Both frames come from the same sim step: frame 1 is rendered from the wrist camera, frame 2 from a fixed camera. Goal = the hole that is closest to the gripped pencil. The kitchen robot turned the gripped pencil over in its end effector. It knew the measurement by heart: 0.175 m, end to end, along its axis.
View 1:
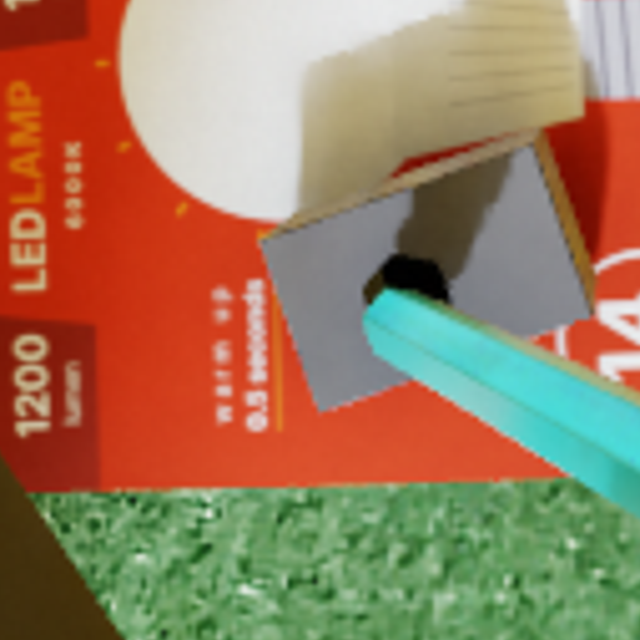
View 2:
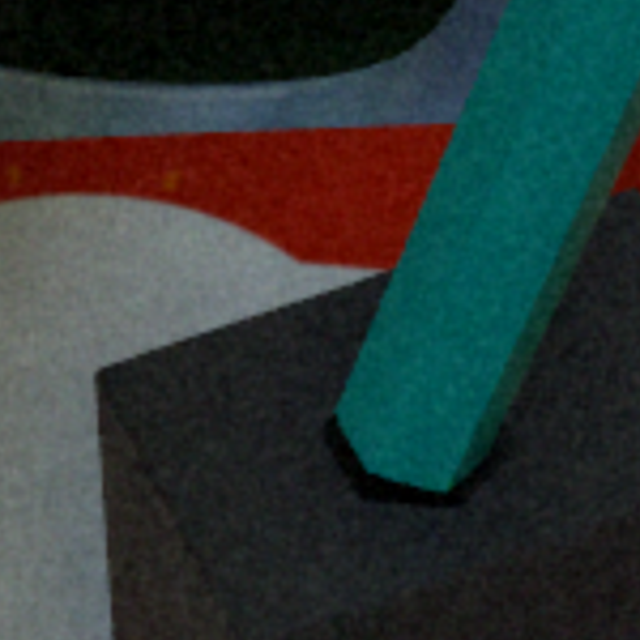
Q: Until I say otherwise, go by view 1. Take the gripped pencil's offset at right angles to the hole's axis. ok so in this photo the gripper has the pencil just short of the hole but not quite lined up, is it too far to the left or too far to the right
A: too far to the left
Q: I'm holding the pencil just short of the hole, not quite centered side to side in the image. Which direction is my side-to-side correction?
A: Rightward.
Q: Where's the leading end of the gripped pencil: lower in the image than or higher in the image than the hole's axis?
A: lower
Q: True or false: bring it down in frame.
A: False
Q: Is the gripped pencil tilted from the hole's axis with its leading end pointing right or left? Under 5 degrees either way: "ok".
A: left
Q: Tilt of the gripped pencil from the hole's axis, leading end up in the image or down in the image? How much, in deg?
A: down, 2.4 degrees
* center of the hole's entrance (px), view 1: (407, 297)
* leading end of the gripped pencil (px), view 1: (397, 322)
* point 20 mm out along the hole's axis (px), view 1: (389, 326)
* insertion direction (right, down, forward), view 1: [0.04, 0.01, 1.00]
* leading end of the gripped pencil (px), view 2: (407, 440)
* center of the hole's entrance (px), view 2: (418, 437)
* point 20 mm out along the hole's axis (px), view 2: (427, 160)
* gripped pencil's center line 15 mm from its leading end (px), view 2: (503, 226)
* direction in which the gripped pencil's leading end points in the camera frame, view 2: [-0.24, 0.70, 0.67]
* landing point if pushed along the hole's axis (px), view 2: (406, 473)
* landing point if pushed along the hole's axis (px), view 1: (399, 318)
